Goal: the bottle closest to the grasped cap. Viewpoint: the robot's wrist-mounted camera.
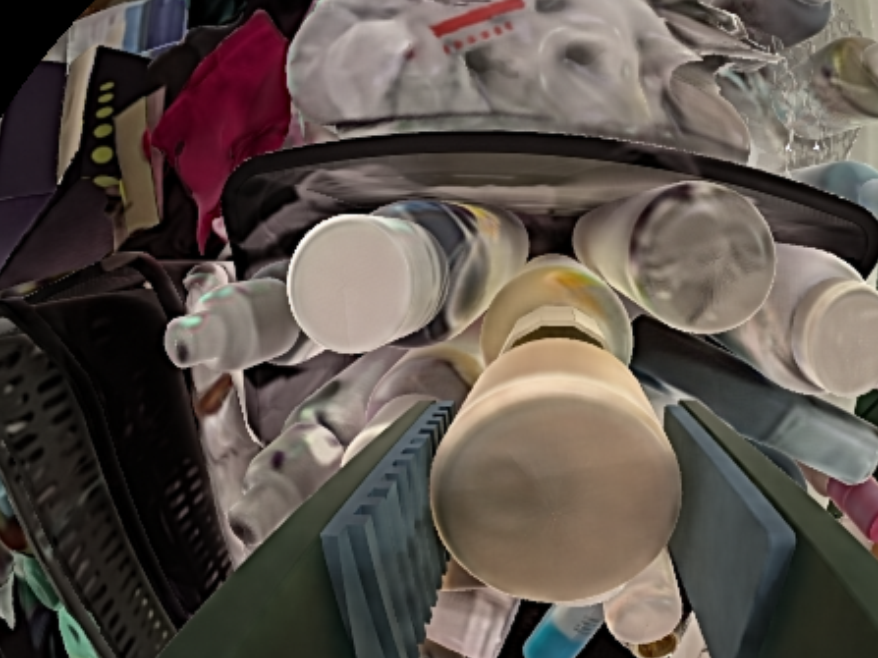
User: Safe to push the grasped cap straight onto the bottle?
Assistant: Not yet. Swing the grasped cap's tail end 2° away from the viewer, pivoting on its leading end. Shift the grasped cap 2 mm toward the viewer. Then guide it straight on.
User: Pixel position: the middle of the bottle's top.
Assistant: (556, 382)
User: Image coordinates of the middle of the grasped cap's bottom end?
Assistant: (557, 430)
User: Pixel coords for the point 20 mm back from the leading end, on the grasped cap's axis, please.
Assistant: (558, 473)
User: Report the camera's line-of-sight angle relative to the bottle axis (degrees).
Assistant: 18
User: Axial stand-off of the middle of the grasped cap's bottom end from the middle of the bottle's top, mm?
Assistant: 27 mm
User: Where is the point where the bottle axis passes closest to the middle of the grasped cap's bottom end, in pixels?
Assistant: (558, 421)
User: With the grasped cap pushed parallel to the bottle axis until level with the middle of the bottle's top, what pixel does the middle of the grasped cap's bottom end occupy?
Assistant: (556, 389)
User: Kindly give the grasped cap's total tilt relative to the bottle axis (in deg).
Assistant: 2
